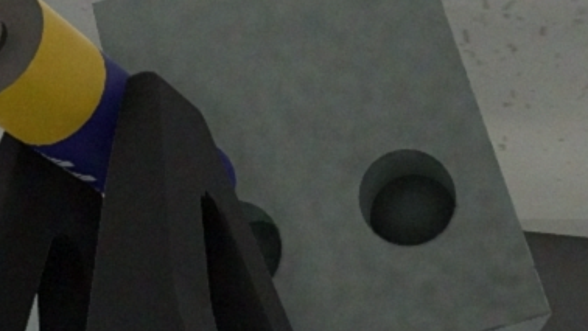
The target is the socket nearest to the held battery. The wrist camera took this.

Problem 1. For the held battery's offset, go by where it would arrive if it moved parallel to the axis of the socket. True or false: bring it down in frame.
True
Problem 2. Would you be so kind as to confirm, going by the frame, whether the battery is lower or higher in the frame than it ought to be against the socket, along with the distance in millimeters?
Higher, 5.1 mm
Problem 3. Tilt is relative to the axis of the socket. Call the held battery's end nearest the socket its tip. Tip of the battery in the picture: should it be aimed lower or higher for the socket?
higher
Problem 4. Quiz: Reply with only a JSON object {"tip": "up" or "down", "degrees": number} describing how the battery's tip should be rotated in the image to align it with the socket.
{"tip": "up", "degrees": 9}
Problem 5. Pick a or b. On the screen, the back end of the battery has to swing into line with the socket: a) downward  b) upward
a
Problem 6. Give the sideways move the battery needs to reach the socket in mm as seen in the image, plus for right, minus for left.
+1.7 mm
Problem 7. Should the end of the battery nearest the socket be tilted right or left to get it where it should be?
left
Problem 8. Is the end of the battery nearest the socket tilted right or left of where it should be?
right
